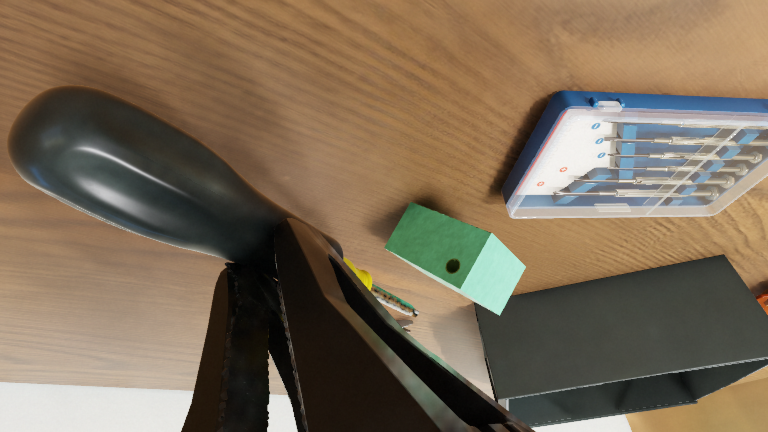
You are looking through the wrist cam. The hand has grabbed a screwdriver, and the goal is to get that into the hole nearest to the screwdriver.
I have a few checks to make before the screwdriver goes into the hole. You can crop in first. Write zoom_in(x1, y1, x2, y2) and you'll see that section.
zoom_in(330, 200, 550, 420)
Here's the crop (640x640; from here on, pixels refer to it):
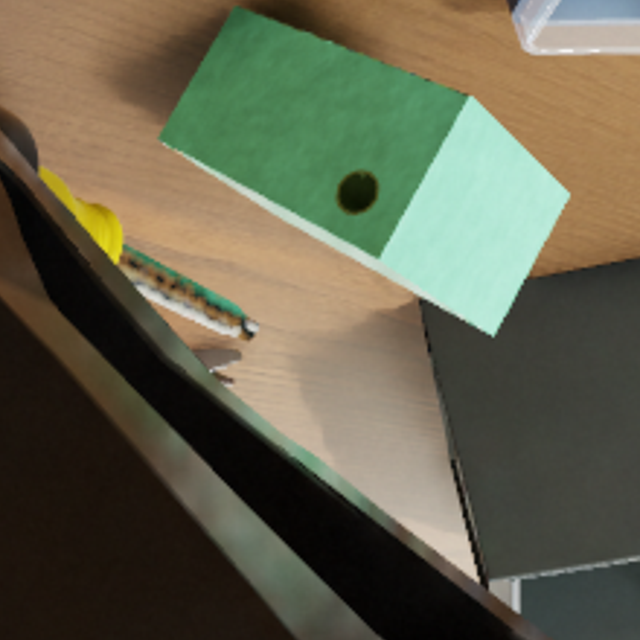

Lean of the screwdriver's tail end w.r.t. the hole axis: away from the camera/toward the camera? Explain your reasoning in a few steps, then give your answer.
Leading end at (255, 331)
30 mm back along its center line: (158, 283)
If it were straight, that would be at (137, 274)
The difference has a component of 21.2 px toward the camera
At about 5.75 px/mm, that's 21.2 / 5.75 = 3.7 mm
Its tail end leans asin(3.7 / 30) = 7° that way, so its leading end points away from the camera
Answer: Toward

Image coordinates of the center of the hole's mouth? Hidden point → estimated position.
(357, 192)

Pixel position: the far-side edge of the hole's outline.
(341, 184)

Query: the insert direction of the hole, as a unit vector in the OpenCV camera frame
[0.58, 0.43, 0.69]

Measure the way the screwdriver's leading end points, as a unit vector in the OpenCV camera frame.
[0.49, 0.40, 0.77]

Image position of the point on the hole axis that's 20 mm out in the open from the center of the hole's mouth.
(295, 147)
